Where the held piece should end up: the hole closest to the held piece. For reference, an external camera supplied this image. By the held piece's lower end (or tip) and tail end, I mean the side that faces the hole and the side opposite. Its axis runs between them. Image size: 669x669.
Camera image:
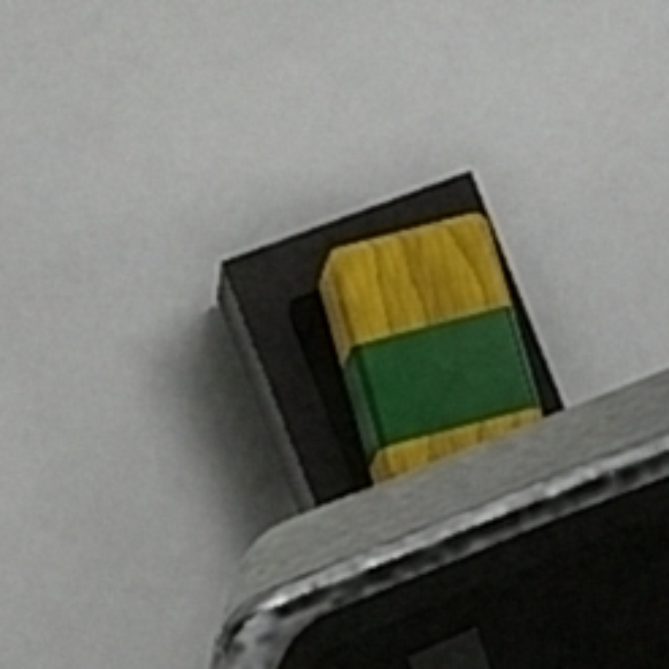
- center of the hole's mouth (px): (414, 412)
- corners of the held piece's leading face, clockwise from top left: (315, 278), (470, 238), (550, 521), (394, 563)
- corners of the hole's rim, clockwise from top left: (282, 301), (437, 244), (547, 523), (391, 582)
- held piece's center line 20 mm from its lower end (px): (445, 378)
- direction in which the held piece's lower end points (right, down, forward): [-0.08, 0.13, 0.99]
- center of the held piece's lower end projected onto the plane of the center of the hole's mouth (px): (431, 401)
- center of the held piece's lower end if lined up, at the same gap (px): (415, 411)
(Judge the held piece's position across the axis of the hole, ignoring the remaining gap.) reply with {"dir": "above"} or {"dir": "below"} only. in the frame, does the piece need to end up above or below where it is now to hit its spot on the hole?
{"dir": "below"}
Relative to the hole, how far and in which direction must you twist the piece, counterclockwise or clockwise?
Twist it 5.7° counterclockwise.
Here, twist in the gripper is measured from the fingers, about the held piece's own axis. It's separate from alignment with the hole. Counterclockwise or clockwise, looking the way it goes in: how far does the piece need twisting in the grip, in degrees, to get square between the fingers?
counterclockwise, 5.6 degrees
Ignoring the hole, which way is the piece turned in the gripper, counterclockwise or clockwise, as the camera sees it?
It's turned clockwise in the gripper.
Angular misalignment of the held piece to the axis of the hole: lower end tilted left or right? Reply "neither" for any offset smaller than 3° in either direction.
neither
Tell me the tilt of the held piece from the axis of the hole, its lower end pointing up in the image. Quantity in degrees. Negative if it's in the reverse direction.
-0.1
